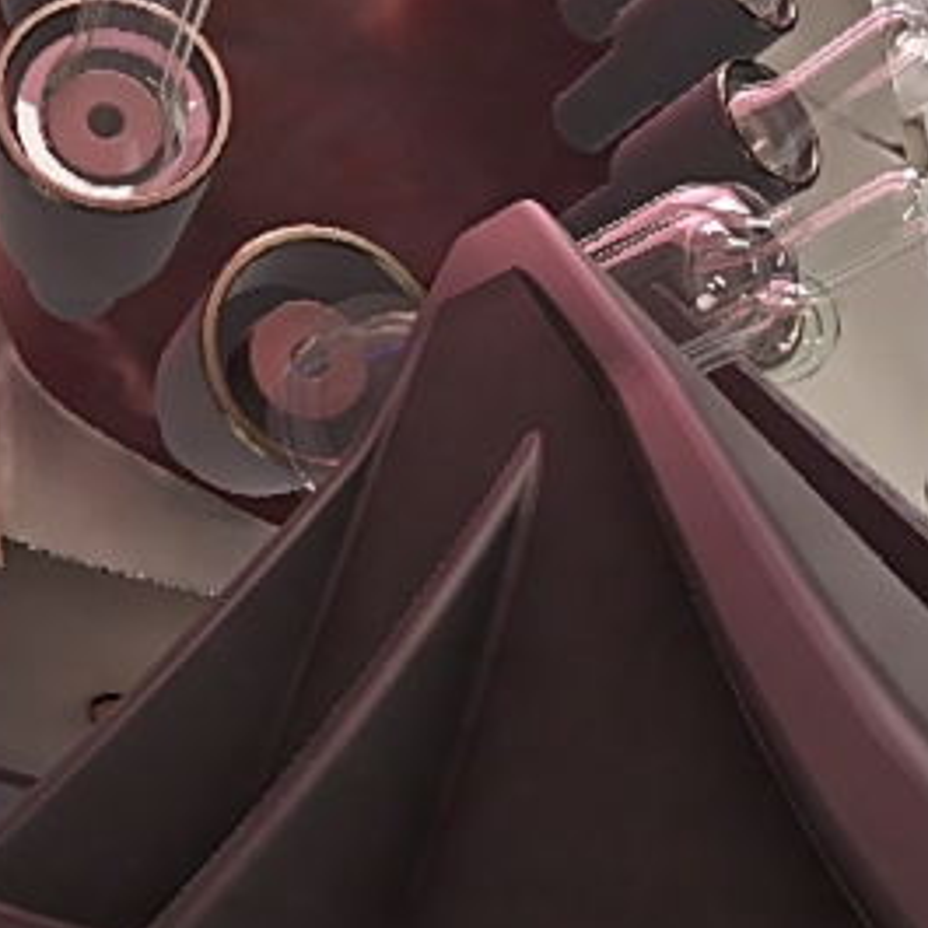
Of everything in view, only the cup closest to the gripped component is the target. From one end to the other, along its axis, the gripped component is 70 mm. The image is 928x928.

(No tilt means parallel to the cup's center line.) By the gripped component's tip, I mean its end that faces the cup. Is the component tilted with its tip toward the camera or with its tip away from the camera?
It's tilted 9° with its tip toward the camera.

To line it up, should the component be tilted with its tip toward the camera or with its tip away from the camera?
Tilt it 9° with its tip away from the camera.

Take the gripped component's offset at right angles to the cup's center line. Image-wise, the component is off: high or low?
Low

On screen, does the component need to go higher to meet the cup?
Yes

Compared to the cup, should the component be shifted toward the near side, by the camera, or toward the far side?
Toward the far side, 5.7 mm.

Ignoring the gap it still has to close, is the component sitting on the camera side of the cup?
Yes
